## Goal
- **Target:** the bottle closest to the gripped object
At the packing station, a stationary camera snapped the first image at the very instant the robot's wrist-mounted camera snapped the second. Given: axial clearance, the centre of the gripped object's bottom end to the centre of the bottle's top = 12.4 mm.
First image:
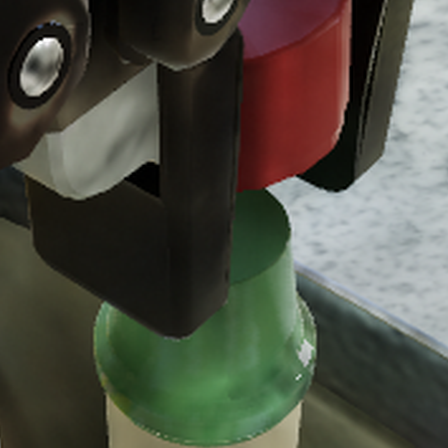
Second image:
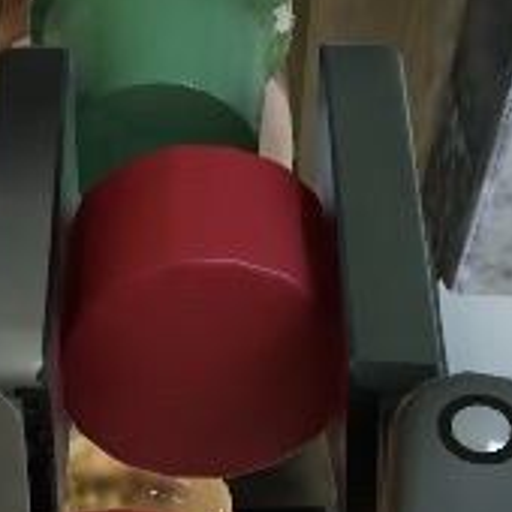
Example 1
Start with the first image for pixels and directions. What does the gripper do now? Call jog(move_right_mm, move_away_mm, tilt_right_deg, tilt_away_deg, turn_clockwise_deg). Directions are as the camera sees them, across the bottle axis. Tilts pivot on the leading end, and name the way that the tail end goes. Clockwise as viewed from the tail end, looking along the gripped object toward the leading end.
jog(-1.6, -3.0, 4, -3, 0)
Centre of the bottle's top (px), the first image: [204, 226]
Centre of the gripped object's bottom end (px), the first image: [223, 120]
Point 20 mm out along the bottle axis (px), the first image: [208, 80]
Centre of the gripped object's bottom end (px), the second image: [198, 253]
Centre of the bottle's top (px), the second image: [159, 156]
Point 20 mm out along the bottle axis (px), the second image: [159, 325]
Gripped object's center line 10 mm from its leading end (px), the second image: [201, 335]
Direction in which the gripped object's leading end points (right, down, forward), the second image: [0.04, -0.55, 0.84]
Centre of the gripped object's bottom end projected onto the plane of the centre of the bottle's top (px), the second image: [196, 152]
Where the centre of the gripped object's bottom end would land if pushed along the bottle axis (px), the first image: [220, 207]
